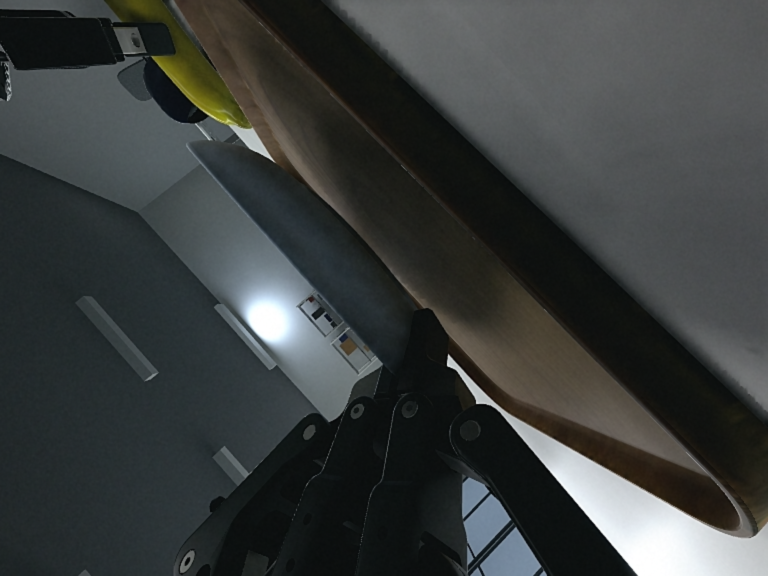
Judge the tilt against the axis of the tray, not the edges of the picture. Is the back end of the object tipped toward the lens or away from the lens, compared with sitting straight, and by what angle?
Toward the lens, 2°
